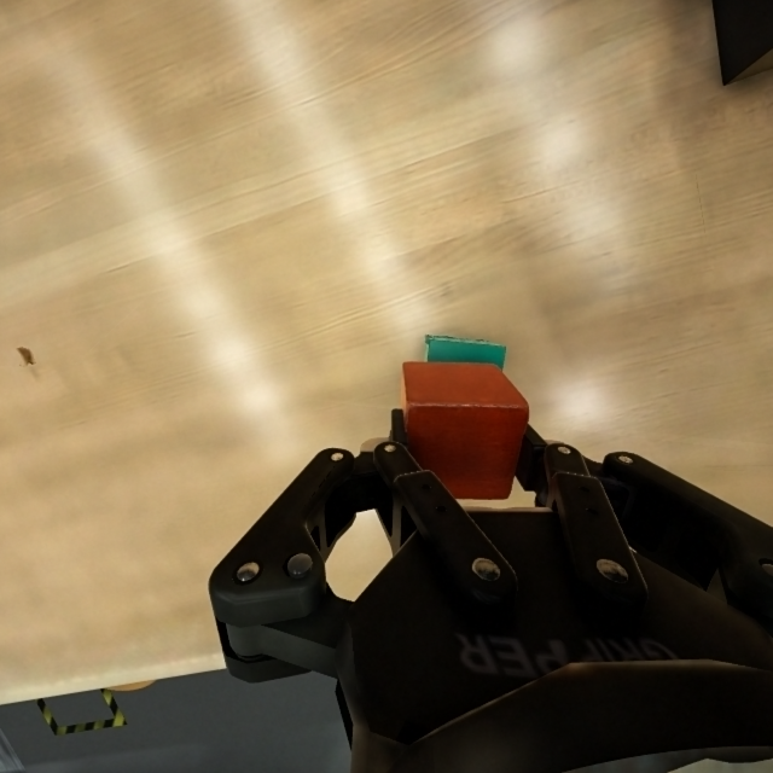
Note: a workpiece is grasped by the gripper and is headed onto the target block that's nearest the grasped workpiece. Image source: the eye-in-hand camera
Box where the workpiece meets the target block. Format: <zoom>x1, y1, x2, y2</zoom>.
<zoom>350, 250, 590, 490</zoom>
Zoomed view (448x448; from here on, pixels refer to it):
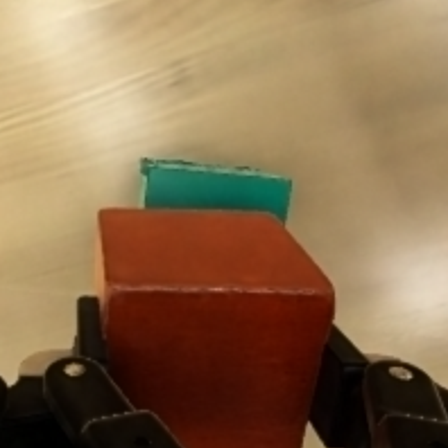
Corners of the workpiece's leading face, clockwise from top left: (96, 206), (272, 210), (246, 354), (90, 351)
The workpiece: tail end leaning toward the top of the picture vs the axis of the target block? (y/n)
No
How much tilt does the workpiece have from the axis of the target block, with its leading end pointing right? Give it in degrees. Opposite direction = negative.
-4
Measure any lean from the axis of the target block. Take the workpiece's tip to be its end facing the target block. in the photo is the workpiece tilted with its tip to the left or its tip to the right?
left
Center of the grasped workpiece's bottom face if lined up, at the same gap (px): (212, 246)
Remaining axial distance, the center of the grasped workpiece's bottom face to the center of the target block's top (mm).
Hard to tell from nearly end-on: roughly 4 to 24 mm. A look from the side would help.
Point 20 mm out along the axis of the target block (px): (219, 253)
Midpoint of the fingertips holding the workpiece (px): (187, 323)
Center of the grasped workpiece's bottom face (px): (176, 284)
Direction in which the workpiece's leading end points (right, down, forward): [0.00, -0.42, 0.91]
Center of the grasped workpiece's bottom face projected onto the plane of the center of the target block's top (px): (173, 278)
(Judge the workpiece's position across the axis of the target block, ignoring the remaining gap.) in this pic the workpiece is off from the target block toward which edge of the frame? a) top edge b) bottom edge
b
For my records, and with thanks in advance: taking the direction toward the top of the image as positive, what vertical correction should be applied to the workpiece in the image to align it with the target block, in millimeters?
+12 mm
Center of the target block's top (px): (208, 242)
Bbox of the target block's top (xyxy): [127, 164, 294, 318]
